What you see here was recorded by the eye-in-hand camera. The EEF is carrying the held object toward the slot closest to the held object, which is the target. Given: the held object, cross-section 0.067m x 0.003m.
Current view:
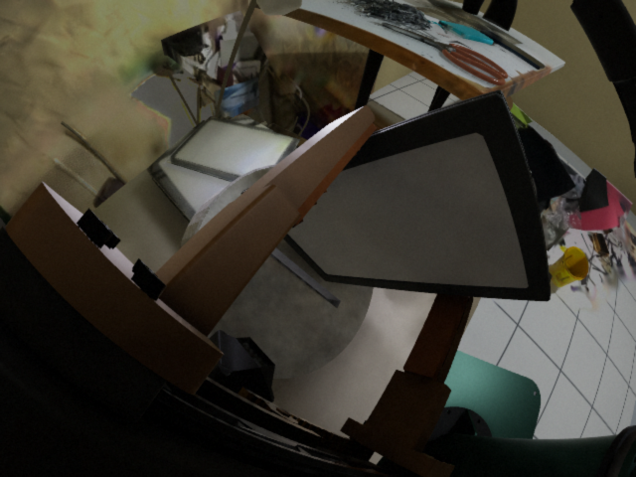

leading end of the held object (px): (287, 239)
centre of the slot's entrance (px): (299, 273)
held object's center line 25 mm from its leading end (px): (316, 237)
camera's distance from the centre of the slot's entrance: 15.4 cm
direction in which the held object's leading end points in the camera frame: [-0.60, 0.04, 0.80]
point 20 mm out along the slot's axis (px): (322, 275)
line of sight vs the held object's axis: 30.8 degrees
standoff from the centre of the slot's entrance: 5.0 mm
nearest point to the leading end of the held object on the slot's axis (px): (305, 274)
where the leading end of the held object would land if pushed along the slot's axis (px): (282, 239)
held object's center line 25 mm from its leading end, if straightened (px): (315, 237)
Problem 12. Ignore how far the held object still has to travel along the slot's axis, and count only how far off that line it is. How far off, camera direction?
11.3 mm too close to the camera.
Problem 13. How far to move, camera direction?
11.3 mm away from the camera.
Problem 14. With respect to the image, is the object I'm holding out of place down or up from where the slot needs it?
up
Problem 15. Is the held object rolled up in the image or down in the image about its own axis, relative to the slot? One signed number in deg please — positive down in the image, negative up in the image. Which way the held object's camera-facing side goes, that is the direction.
-4.3
